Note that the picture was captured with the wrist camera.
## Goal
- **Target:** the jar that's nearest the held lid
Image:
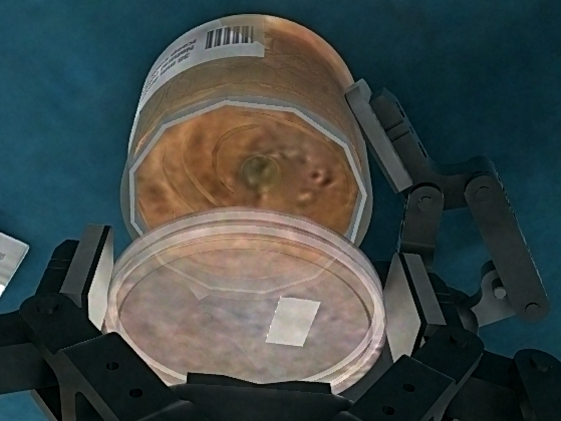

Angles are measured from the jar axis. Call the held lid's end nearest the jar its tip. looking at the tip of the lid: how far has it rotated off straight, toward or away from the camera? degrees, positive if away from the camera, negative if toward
-3.8°

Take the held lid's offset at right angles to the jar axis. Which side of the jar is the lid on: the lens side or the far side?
the far side
